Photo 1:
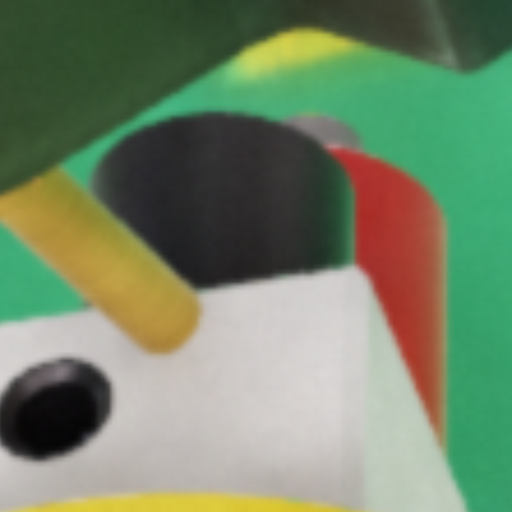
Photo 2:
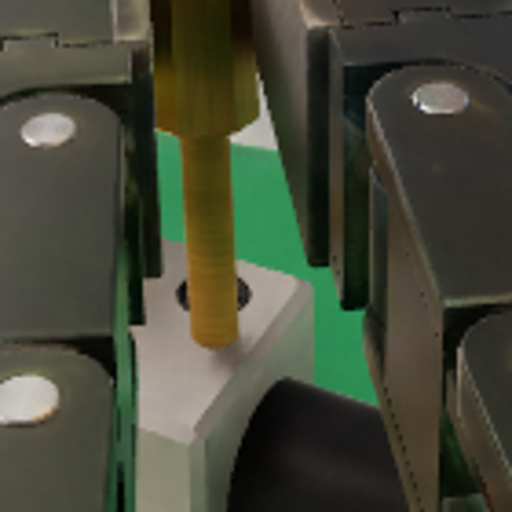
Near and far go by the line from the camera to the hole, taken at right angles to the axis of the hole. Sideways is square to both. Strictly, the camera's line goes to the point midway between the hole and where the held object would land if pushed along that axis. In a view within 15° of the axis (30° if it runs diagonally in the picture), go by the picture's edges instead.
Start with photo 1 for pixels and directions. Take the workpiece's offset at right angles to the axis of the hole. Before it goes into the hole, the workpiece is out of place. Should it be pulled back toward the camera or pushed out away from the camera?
Pulled back

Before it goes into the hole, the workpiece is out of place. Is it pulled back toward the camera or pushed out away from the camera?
Pushed out

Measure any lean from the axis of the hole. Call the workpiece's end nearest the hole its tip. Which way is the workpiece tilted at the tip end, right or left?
Right

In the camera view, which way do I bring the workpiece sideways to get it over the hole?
To the left

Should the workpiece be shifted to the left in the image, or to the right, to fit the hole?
It should be shifted to the left.

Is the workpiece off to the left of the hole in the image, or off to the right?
It's off to the right.

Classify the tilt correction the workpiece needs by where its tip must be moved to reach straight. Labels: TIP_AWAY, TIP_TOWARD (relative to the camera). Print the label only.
TIP_TOWARD

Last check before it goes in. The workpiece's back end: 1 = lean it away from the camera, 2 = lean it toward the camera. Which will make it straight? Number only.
1

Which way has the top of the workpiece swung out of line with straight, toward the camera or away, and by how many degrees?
Toward the camera, 3°
